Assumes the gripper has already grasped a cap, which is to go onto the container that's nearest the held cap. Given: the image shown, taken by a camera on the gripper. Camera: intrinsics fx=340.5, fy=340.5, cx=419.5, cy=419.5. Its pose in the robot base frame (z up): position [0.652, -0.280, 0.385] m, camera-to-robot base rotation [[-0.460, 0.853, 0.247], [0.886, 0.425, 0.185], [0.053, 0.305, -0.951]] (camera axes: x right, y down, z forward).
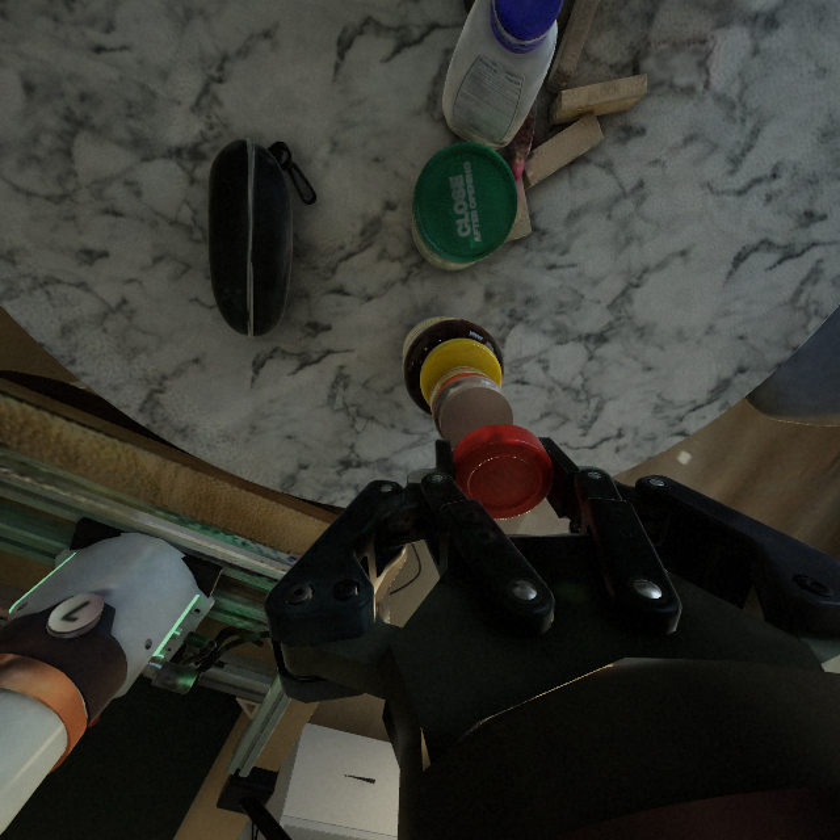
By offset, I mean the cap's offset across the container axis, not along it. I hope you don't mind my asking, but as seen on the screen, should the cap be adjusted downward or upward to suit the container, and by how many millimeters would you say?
Upward, 9 mm
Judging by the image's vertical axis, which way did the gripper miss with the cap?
Down
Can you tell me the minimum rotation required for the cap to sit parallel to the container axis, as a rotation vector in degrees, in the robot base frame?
[2, -13, 0]
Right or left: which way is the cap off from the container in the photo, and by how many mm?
Right, 2 mm
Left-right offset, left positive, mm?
-2 mm
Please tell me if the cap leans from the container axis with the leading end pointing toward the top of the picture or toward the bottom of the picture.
Up
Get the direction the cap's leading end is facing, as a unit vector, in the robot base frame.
[-0.23, -0.04, -0.97]
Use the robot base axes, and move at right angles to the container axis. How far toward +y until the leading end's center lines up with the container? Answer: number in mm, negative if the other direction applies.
-7
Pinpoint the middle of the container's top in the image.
x=477, y=422
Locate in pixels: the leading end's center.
x=496, y=464
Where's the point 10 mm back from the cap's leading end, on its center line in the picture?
x=500, y=478
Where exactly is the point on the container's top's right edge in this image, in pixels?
x=513, y=422
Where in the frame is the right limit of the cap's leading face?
x=544, y=465
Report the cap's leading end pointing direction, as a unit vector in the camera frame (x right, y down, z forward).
[0.02, -0.51, 0.86]
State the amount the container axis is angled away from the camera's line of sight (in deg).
22
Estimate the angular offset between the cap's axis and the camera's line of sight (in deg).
39
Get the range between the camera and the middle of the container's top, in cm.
18.7 cm
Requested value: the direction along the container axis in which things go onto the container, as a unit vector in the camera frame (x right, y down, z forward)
[-0.05, -0.30, 0.95]
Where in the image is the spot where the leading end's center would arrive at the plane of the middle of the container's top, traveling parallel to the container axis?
x=480, y=439
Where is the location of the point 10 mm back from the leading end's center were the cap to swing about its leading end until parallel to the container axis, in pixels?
x=502, y=474
